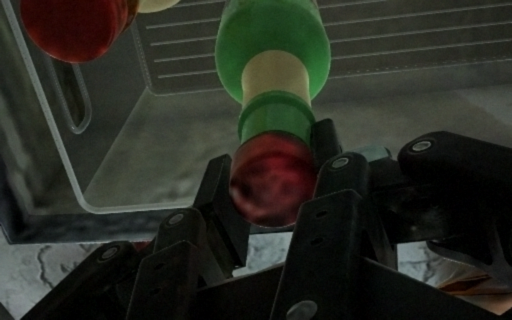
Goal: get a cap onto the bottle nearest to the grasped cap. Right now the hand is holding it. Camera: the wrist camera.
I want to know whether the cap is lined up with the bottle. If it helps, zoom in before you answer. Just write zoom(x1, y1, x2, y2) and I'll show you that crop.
zoom(220, 100, 360, 240)
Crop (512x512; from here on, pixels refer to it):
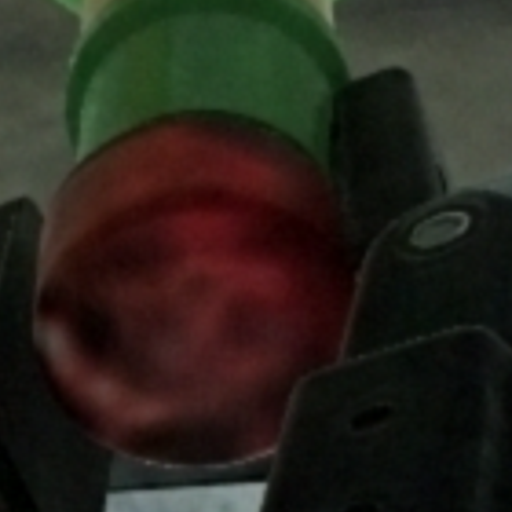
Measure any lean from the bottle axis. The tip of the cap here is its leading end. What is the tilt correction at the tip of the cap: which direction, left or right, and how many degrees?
Right, 4°
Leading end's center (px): (193,253)
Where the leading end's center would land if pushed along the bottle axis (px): (194,245)
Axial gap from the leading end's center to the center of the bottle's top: 1.1 mm
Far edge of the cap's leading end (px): (187,381)
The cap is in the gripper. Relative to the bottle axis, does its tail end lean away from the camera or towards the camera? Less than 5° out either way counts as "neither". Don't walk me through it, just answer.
neither
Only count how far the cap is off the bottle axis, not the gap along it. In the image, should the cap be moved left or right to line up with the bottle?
Right
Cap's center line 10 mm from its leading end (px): (200,321)
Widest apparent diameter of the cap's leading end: 309 px
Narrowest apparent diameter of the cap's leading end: 265 px
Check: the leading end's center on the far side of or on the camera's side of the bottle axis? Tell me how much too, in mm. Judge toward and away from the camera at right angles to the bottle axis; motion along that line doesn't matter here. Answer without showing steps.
1.8 mm to the far side
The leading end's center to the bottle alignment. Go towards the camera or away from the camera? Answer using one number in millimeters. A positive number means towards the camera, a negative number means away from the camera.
1.8
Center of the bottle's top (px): (205,227)
